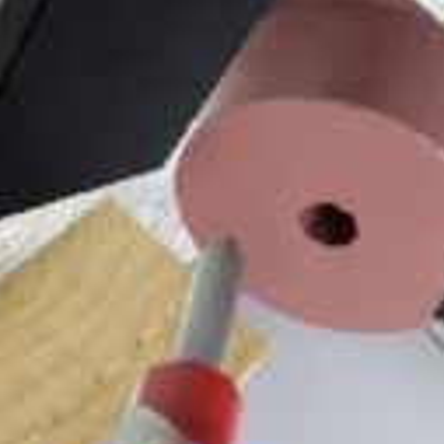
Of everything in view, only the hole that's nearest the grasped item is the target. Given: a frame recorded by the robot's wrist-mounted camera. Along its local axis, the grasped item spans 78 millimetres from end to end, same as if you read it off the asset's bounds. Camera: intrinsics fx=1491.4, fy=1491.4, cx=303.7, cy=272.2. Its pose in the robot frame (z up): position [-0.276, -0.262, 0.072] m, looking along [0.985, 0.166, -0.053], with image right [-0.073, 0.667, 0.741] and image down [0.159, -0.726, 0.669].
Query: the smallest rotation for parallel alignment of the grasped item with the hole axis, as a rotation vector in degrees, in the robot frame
[6, 0, 11]

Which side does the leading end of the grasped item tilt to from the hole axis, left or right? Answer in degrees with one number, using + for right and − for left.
-6.9

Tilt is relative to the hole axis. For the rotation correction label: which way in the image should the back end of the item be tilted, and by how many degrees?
Left, 6.9°

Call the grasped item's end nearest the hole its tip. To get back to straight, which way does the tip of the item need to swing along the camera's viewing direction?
Toward the camera

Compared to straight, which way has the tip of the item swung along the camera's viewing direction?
Away from the camera

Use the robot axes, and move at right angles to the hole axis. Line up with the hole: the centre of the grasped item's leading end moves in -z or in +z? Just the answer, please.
+z

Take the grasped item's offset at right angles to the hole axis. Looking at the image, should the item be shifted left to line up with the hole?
No

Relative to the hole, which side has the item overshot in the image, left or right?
Left

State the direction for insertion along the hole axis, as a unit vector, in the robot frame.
[0.51, 0.81, -0.31]
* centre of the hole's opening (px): (328, 225)
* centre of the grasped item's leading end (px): (227, 242)
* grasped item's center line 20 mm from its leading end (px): (207, 324)
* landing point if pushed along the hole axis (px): (246, 198)
